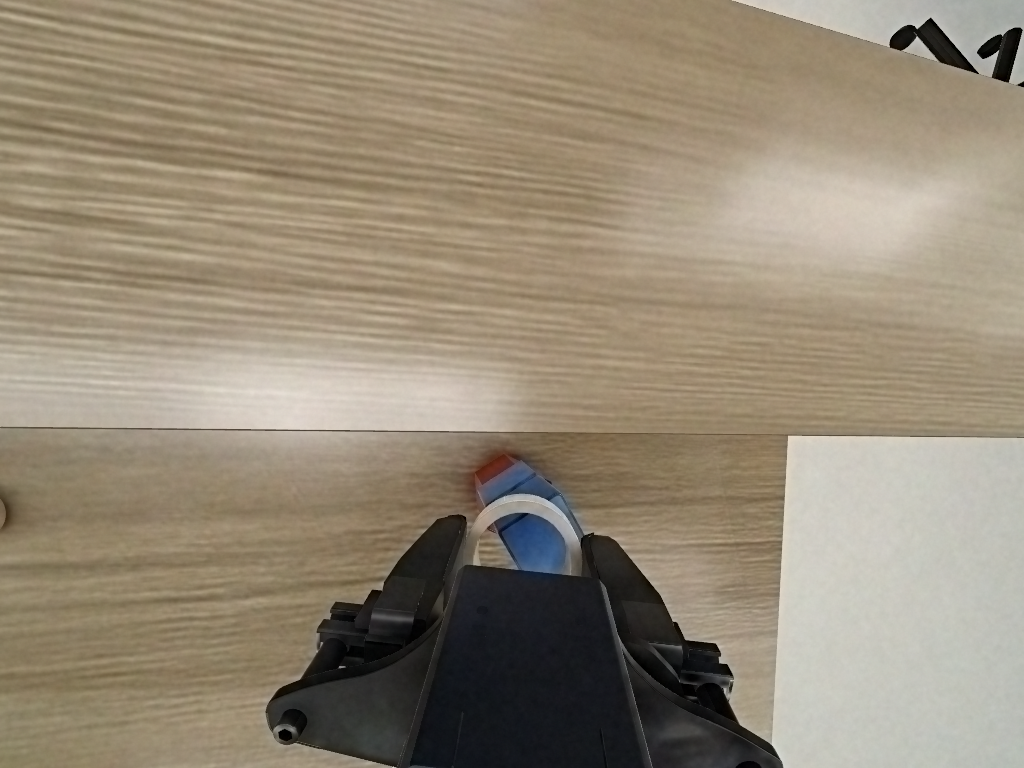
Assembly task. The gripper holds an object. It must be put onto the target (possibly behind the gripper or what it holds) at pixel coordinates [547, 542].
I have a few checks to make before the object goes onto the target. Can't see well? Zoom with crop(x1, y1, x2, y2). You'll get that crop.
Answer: crop(370, 400, 660, 690)
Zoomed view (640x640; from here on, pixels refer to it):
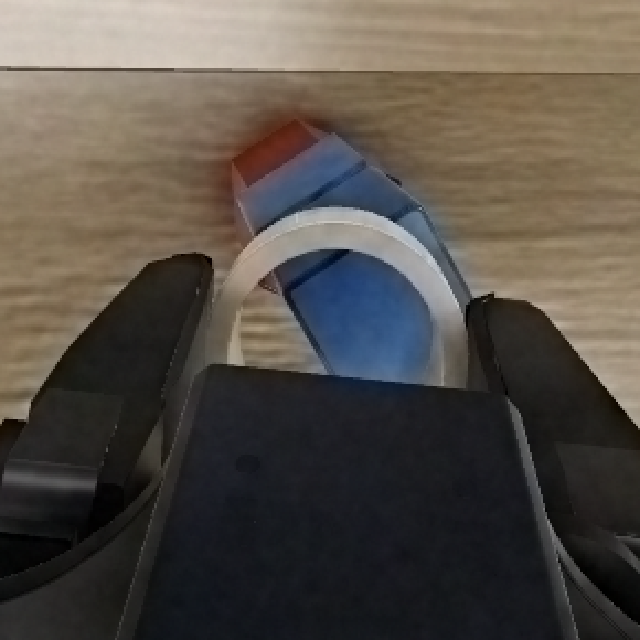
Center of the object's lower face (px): [335, 330]
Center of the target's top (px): [390, 314]
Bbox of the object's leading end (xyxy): [215, 207, 456, 458]
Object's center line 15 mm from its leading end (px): [335, 358]
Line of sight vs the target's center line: 28°
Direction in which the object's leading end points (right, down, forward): [0.03, 0.12, 0.99]
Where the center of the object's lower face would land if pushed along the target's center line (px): [326, 315]
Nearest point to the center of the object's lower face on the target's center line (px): [401, 328]
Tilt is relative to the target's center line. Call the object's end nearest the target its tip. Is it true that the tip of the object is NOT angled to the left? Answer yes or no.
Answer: yes
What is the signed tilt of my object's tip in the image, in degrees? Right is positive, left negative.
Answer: 14°
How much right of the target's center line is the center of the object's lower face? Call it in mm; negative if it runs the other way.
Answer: -12
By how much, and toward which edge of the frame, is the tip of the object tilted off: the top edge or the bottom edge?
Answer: 7° toward the bottom edge
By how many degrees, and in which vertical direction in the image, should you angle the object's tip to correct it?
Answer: 7° up
